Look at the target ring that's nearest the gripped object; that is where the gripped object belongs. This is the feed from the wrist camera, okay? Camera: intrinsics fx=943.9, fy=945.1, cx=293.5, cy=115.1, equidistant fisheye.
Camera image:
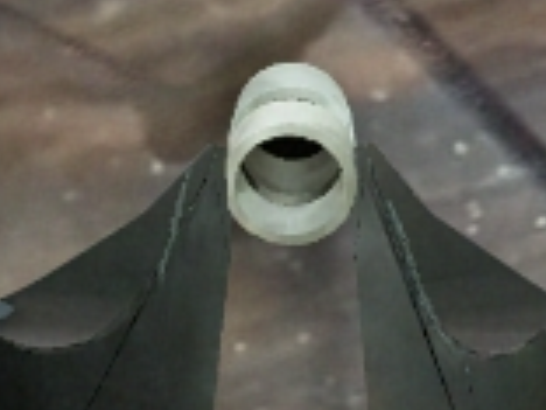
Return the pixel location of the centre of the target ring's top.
[291, 147]
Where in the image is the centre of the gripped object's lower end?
[291, 159]
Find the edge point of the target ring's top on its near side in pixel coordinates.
[295, 85]
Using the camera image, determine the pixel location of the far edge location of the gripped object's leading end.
[287, 216]
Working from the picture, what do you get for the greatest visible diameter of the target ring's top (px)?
127 px
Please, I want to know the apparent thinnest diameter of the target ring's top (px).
118 px
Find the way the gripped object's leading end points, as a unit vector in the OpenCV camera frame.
[0.03, -0.36, 0.93]
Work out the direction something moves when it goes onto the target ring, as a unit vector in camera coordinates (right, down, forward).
[0.02, -0.29, 0.96]
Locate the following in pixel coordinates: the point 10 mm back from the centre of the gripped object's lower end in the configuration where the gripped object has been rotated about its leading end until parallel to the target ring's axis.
[290, 180]
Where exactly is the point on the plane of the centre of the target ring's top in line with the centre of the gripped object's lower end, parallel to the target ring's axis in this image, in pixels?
[291, 156]
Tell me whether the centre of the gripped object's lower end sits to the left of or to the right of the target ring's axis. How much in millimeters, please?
0 mm
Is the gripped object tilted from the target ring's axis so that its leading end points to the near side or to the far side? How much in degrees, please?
Near side, 3.7 deg
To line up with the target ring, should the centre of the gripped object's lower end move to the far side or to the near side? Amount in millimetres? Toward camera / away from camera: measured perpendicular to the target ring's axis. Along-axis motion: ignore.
Near side, 2 mm
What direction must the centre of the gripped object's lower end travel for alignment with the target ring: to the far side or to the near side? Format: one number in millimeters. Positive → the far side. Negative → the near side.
-2
